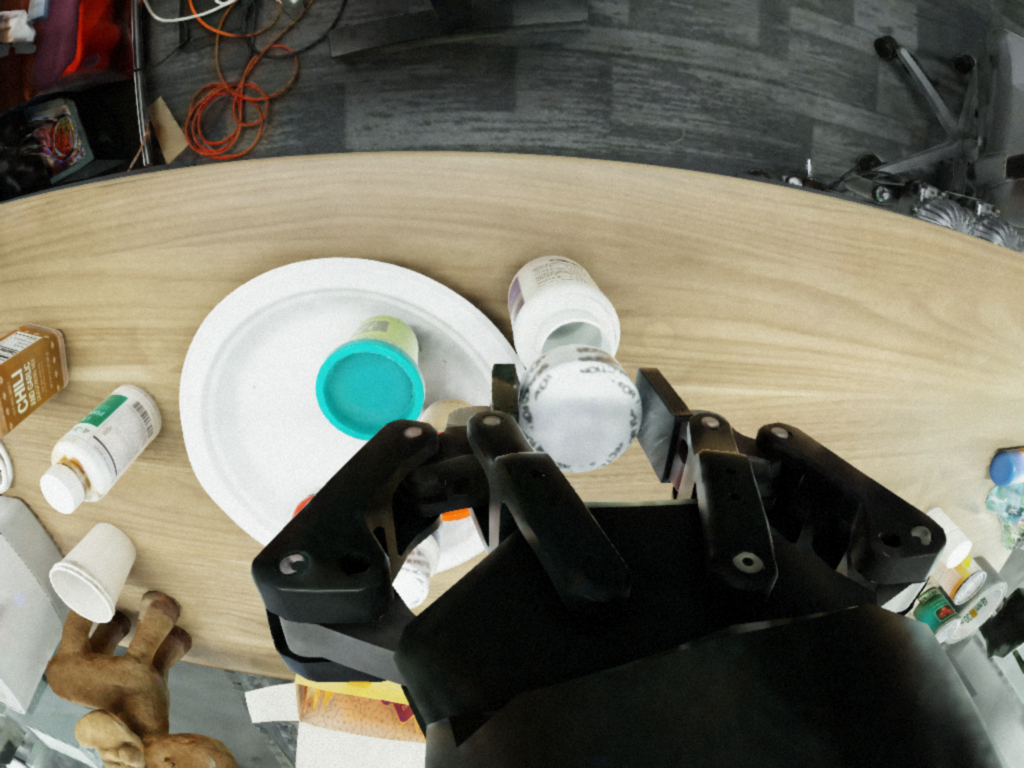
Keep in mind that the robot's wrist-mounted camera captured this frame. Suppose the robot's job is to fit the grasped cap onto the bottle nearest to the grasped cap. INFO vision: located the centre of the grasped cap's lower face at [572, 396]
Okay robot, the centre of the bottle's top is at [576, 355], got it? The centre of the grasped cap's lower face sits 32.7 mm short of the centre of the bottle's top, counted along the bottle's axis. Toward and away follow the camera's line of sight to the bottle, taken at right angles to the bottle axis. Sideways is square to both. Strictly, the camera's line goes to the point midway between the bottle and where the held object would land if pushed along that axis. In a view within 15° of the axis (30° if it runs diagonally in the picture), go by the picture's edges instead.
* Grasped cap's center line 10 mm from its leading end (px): [577, 409]
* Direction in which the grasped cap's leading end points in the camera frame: [-0.05, -0.41, 0.91]
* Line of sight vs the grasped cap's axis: 27 deg
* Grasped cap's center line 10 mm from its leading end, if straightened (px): [577, 410]
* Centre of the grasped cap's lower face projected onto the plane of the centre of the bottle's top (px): [559, 357]
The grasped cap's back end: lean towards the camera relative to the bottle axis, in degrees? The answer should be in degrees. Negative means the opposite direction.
2
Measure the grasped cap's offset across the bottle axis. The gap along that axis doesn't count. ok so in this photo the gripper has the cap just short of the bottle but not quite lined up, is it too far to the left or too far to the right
too far to the left
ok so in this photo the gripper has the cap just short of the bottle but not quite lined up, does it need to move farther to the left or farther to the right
farther to the right
